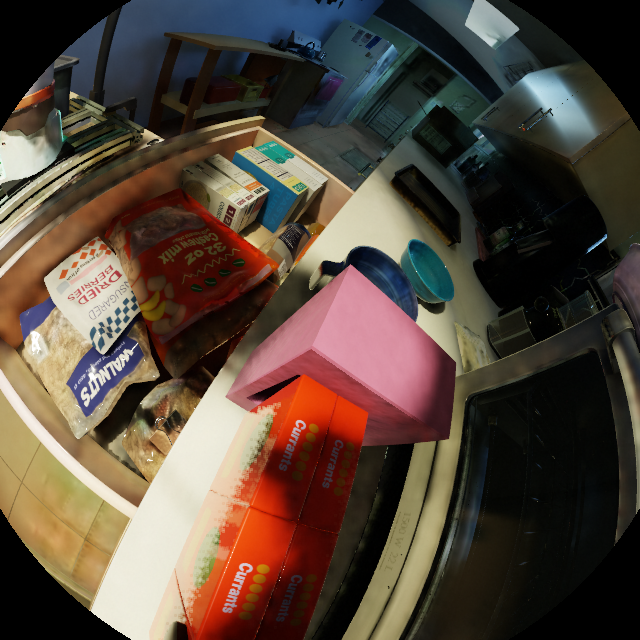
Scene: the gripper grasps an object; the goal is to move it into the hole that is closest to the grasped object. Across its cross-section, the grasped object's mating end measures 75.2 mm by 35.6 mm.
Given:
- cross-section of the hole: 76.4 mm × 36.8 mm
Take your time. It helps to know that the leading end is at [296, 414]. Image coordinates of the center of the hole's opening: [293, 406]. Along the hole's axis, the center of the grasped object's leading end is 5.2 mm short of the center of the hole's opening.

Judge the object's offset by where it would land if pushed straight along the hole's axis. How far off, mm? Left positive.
-3.3 mm
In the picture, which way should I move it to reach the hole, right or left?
left
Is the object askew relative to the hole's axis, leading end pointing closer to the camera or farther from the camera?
farther
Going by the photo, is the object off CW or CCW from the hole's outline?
It's off 2° CCW.
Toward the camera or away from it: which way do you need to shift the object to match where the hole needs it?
Away
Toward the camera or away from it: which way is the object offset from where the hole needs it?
Toward
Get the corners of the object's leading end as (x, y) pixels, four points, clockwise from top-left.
[245, 413], [304, 372], [369, 412], [291, 438]
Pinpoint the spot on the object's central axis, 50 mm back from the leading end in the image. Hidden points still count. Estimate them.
[261, 503]
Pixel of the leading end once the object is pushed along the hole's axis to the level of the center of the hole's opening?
[299, 406]
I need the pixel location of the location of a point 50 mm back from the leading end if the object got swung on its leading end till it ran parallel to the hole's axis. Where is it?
[256, 500]
